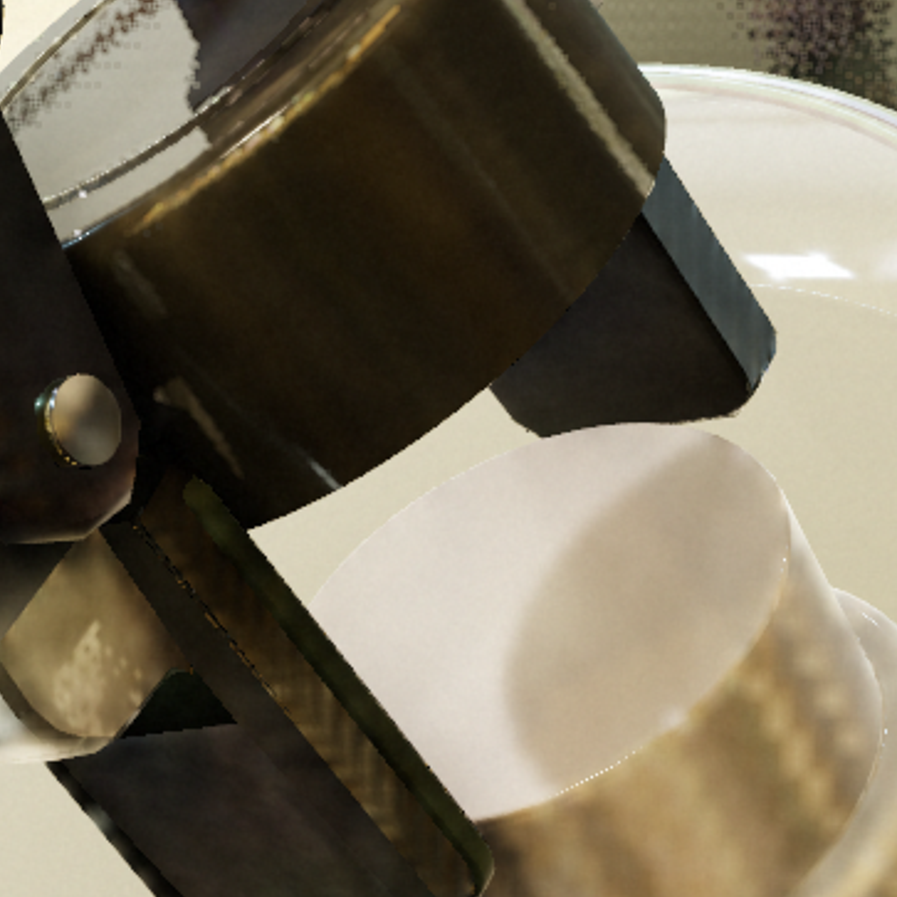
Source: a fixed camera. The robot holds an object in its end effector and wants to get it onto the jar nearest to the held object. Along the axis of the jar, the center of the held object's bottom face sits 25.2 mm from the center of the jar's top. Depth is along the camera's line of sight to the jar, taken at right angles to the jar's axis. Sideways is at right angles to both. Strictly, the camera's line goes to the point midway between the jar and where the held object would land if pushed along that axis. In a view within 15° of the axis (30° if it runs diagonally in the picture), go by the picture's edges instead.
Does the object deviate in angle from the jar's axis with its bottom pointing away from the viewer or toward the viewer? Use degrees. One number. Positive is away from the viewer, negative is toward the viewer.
-9
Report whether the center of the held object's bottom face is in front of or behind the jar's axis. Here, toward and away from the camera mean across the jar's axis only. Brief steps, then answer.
Bottom at (374, 301), jar at (524, 612)
Gap along the axis ≈ 25.2 mm
Pushed straight on, it lands at (536, 585)
Its miss has a component of 17.2 px away from the viewer
Scale that way ≈ 8.68 px/mm
Offset = 17.2 / 8.68 = 2.0 mm
Final answer: Behind
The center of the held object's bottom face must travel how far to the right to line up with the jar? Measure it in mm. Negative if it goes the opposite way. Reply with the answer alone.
-1.6
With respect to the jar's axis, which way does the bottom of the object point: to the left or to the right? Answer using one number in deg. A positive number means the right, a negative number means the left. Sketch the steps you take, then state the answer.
Bottom at (374, 301)
20 mm back along its center line: (177, 54)
If it were straight, that would be at (228, 44)
The difference has a component of 49.0 px to the left
At about 16.83 px/mm, that's 49.0 / 16.83 = 2.9 mm
Its upper end leans asin(2.9 / 20) = 8° that way, so its bottom points to the right
Final answer: 8
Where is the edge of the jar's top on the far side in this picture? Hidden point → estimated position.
(445, 474)
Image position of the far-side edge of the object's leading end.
(319, 192)
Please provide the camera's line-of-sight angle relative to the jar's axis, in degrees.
54°
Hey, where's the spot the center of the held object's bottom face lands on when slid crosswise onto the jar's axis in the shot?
(360, 328)
